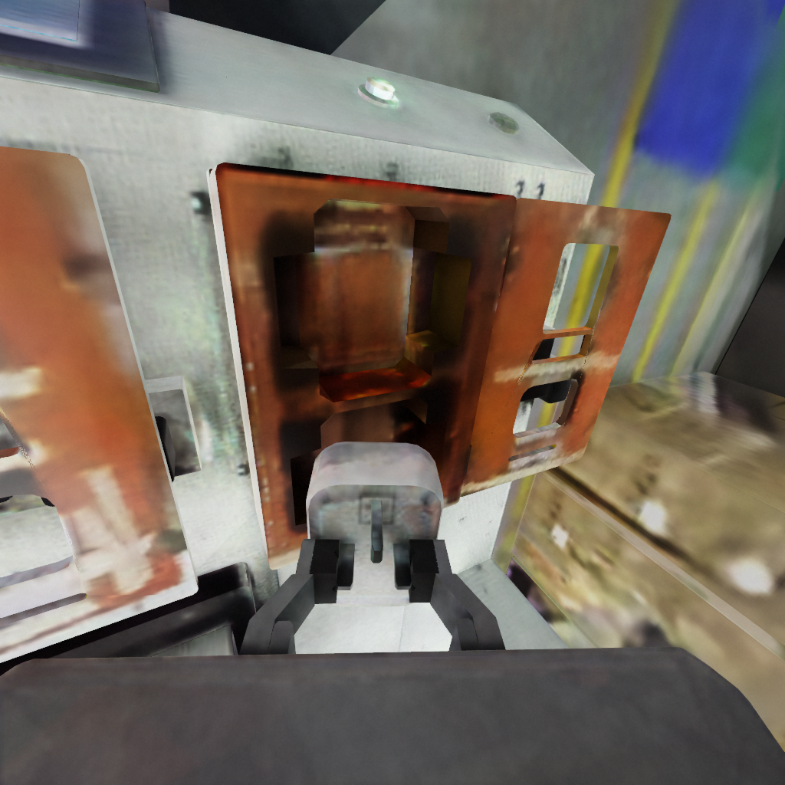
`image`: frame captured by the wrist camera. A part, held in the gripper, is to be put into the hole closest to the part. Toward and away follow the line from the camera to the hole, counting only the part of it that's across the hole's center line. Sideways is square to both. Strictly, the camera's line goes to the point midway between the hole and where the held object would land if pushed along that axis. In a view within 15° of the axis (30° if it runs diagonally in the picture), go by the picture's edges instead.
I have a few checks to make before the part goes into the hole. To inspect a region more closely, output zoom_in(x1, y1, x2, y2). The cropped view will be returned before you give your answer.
zoom_in(140, 280, 560, 700)
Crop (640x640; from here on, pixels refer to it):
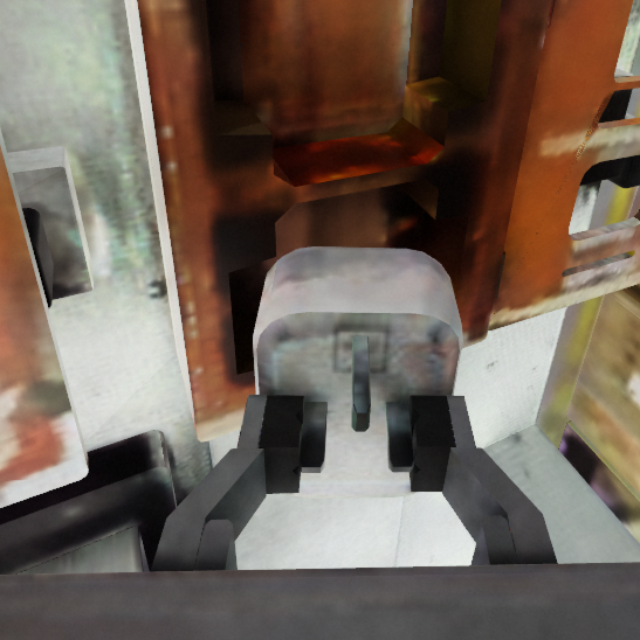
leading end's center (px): [355, 339]
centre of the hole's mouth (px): [358, 290]
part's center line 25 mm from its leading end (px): [355, 403]
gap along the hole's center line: 21.4 mm
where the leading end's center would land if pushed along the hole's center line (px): [330, 300]

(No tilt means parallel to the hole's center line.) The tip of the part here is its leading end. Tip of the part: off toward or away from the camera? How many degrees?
Away, 11°

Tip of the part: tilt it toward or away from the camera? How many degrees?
Toward, 11°

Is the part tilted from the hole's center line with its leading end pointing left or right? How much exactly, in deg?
22 degrees right

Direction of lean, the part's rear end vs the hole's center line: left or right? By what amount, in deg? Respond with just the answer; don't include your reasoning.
22 degrees left

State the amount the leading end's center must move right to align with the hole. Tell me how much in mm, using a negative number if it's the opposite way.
10.2

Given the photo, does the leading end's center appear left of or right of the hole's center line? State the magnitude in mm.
10.2 mm left
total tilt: 24 degrees
